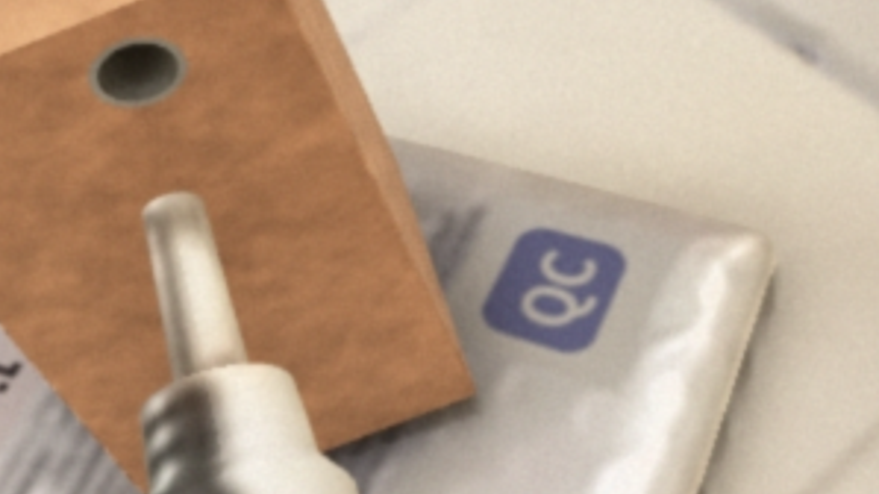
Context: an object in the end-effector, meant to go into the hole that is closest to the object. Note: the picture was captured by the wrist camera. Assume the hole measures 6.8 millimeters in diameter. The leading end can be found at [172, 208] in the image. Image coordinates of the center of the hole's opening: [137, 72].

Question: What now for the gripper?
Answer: Swing the object's tail end 11° closer to the camera, pivoting on its leading end. Shift the object 4 mm closer to the camera. Then guide it straight in.

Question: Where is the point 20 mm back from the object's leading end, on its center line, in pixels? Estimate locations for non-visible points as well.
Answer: [225, 435]

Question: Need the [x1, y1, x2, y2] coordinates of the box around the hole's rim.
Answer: [96, 43, 178, 101]

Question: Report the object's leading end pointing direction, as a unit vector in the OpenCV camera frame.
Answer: [-0.25, -0.84, 0.49]

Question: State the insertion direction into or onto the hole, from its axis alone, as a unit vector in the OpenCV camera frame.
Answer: [-0.24, -0.73, 0.64]

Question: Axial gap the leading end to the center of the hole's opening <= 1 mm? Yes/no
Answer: no

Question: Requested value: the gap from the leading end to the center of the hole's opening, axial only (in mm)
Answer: 11 mm

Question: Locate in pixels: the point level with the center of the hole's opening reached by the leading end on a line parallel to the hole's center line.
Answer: [149, 107]
